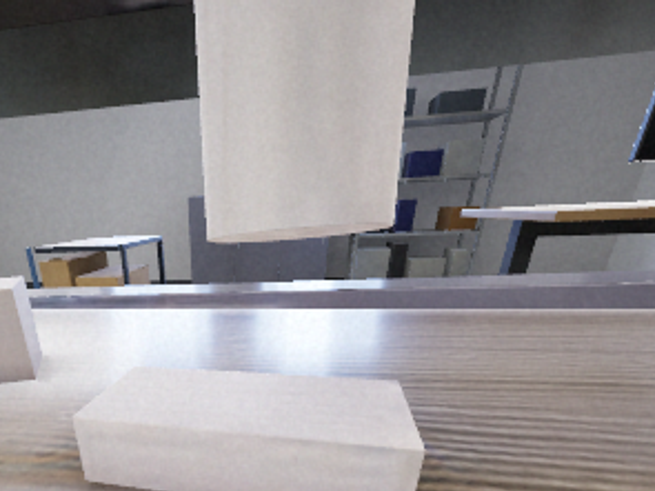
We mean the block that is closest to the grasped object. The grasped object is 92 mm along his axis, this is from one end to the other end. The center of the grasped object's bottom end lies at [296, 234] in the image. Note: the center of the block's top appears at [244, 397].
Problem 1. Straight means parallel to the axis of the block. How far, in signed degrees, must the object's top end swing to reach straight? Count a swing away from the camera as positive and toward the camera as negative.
-6°
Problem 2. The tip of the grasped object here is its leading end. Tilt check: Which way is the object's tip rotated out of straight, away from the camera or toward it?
The tip is rotated 6° toward the camera.
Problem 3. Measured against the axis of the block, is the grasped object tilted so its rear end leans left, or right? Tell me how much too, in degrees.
2 degrees left
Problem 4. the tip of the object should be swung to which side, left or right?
left
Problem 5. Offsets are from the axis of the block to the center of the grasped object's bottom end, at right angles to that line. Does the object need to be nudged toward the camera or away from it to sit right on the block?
Toward it
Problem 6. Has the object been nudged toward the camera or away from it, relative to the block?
Away from it
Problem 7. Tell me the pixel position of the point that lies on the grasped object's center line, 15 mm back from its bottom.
[297, 127]
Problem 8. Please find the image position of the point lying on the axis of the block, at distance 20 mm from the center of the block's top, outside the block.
[244, 292]
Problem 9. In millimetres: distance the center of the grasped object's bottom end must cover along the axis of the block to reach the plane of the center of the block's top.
28.9 mm
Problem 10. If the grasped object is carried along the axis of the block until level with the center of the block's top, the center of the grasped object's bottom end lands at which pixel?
[286, 393]
